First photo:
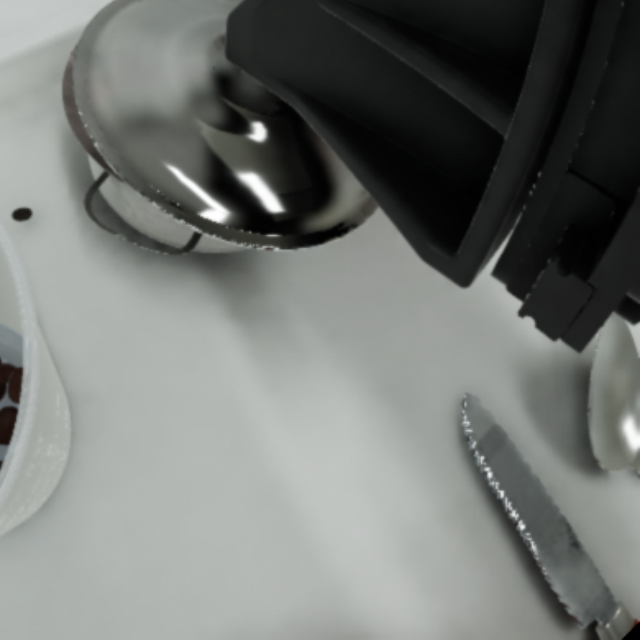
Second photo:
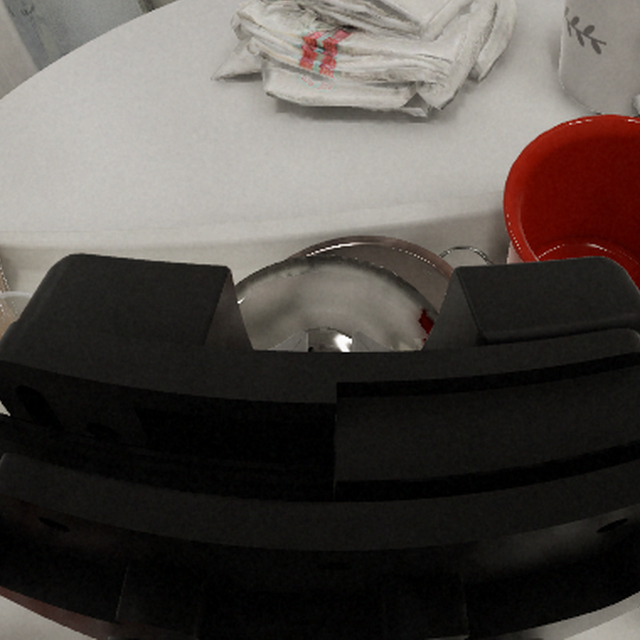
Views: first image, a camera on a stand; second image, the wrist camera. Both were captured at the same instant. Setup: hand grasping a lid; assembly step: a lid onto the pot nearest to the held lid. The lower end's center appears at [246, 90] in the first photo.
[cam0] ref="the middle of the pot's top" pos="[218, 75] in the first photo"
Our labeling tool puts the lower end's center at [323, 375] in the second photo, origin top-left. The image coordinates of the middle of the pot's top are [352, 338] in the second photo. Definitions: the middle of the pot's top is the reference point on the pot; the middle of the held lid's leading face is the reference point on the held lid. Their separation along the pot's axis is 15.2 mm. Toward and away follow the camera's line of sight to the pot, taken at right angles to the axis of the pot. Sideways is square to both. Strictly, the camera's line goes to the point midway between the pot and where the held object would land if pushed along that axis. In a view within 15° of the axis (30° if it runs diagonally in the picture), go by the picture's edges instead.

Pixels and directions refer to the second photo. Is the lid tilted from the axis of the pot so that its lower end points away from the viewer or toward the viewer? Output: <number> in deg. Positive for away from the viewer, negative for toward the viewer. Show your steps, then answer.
If it were straight, the lid would be seen about 23° from end-on
It's seen about 12° from end-on
Its back end leans 23 - 12 = 11° toward the viewer, so its lower end points away from the viewer
Final answer: +11
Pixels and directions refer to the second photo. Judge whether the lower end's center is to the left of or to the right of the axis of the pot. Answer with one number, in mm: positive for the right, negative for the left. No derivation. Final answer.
-15.0
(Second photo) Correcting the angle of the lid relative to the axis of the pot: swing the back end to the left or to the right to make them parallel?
left
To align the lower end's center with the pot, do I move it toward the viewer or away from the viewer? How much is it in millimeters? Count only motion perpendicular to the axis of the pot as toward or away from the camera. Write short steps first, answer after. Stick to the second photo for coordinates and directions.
The second photo: lower end at [323, 375], pot at [352, 338]
The first photo: lower end at [246, 90], pot at [218, 75]
Let g be the gap along the axis, d the offset away from the second photo's camera, and s the offset to the right in the second photo
s ≈ -15.0 mm
In the second photo it looks -9.0 mm out along the axis: 0.44 g + 0.9 d + 0.08 s = -9.0
In the first photo it looks -3.1 mm out along the axis: 0.73 g + 0.3 d + 0.62 s = -3.1
Solving: g = 15.1 mm, d = -16.0 mm
Final answer: 16.0 mm away
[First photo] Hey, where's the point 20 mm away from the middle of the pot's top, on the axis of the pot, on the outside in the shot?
[223, 25]
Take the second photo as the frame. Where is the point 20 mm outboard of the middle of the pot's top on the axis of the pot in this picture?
[344, 315]
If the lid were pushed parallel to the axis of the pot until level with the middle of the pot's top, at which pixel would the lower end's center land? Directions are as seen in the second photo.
[331, 389]
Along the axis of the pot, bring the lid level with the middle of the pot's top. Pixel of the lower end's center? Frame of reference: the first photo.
[240, 127]
